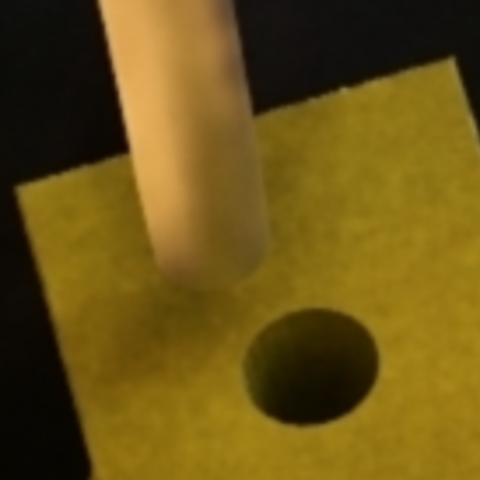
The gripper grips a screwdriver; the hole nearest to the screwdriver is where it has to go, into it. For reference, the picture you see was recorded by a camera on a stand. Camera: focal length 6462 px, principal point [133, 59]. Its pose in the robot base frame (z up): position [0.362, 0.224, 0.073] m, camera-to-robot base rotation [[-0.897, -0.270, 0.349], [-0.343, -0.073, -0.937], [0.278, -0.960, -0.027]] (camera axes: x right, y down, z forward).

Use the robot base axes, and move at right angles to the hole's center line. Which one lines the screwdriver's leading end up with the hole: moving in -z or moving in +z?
-z

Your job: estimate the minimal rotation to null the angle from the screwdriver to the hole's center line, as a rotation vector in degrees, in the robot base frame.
[-3, 1, -1]

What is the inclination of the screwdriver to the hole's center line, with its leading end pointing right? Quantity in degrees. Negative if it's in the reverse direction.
-3.1

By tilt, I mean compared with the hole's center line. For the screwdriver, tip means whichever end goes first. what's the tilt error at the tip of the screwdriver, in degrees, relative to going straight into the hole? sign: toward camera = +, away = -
+1.6°

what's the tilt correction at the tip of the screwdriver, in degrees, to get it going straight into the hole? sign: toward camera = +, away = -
-1.6°

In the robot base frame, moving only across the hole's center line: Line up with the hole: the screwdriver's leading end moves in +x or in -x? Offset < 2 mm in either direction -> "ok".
-x

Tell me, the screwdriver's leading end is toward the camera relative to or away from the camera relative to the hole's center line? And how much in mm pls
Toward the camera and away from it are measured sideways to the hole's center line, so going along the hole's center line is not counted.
Away, 7.1 mm

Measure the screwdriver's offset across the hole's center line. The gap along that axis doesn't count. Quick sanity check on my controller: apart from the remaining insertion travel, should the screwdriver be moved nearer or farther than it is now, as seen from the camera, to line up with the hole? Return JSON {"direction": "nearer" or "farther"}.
{"direction": "nearer"}

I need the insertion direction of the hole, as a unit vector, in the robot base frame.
[0.00, -0.87, -0.49]
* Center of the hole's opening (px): [310, 366]
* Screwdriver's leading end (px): [212, 243]
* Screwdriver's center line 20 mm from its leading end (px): [179, 70]
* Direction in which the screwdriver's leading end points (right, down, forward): [0.11, 0.57, 0.81]
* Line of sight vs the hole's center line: 31.1 deg
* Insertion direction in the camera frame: [0.16, 0.54, 0.83]
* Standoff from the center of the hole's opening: 6.8 mm
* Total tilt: 3.5 deg
